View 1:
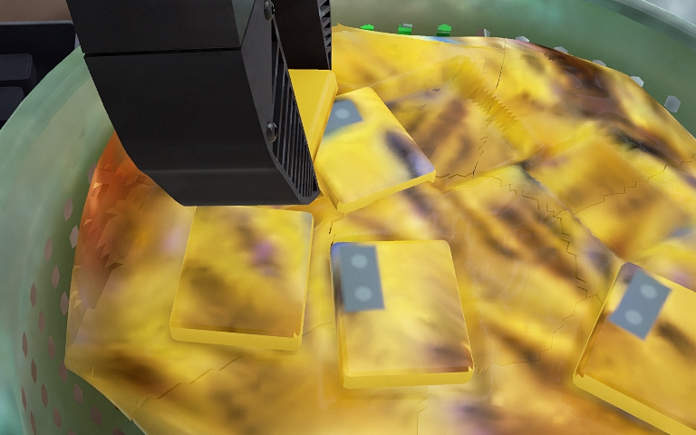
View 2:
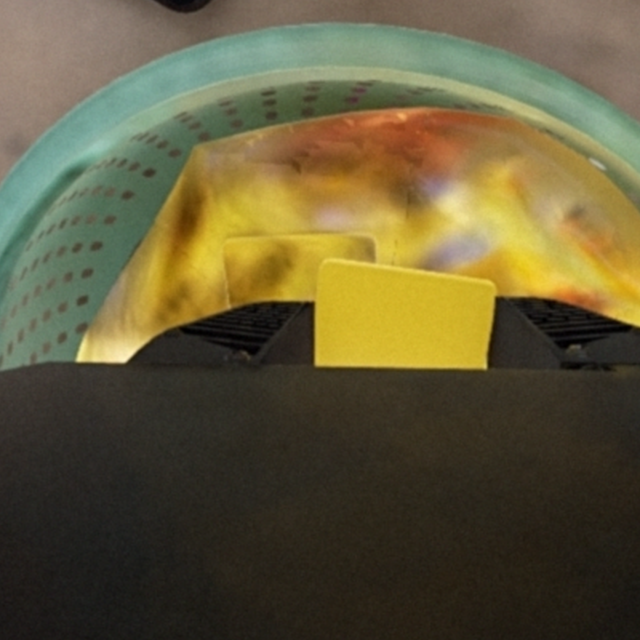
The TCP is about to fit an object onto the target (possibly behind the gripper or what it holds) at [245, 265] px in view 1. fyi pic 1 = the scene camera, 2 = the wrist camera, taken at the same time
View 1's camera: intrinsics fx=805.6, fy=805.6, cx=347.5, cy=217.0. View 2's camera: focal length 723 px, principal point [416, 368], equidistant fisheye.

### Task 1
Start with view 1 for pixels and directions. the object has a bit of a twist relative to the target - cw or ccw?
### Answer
cw
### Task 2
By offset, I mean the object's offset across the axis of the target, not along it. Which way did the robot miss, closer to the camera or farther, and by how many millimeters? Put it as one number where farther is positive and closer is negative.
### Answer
+25.5 mm
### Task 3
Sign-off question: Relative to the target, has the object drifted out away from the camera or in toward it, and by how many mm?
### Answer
Out away from the camera, 25.5 mm
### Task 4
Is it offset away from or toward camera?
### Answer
Away
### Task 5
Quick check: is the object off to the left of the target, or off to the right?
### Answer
It's off to the right.
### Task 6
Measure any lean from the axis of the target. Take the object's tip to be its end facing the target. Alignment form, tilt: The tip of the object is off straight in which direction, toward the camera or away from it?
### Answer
The tip is off straight by 2° toward the camera.
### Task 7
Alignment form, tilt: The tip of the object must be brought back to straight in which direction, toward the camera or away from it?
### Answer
The tip must be brought back 2° away from the camera.
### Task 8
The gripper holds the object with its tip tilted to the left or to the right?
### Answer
The tip is tilted to the right.
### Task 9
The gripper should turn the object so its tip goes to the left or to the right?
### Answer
So the tip goes to the left.
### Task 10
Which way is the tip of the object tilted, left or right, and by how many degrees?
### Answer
Right, 15 degrees
